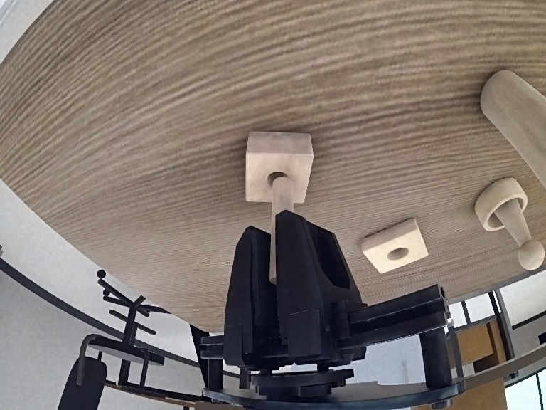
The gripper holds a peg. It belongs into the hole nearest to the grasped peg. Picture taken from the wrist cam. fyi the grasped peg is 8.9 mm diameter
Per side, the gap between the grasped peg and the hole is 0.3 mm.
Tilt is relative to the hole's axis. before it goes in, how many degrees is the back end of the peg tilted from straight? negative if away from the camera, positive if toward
-4°
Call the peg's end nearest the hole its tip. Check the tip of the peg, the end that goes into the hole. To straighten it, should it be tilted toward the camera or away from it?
Away from it
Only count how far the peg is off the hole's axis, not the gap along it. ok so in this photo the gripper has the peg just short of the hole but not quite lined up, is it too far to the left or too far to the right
too far to the right
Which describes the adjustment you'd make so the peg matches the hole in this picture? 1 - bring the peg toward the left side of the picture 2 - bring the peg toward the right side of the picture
1
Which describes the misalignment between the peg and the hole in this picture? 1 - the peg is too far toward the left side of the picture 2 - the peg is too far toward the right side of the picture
2
